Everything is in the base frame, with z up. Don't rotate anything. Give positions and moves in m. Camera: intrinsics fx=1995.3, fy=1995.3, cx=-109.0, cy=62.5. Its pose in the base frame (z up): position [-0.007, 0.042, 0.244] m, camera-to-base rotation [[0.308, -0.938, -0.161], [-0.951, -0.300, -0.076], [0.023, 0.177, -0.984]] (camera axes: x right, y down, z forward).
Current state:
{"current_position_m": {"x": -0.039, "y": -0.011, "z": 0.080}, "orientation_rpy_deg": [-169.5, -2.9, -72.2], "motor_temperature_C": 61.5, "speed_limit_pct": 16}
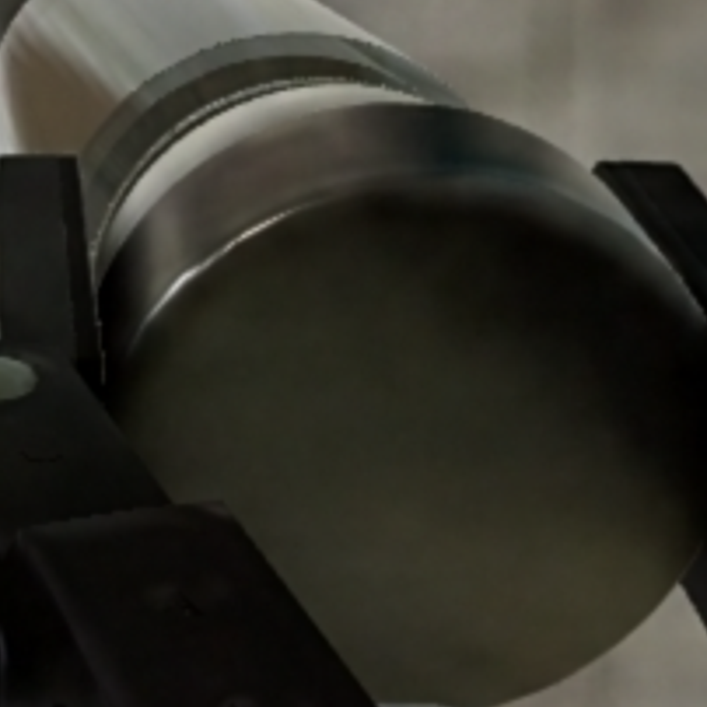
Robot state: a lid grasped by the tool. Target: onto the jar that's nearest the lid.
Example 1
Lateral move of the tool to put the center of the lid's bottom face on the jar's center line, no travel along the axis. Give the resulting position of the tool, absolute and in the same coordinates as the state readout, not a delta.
{"x": -0.039, "y": -0.011, "z": 0.080}
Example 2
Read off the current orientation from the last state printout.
[-169.5, -2.9, -72.2]
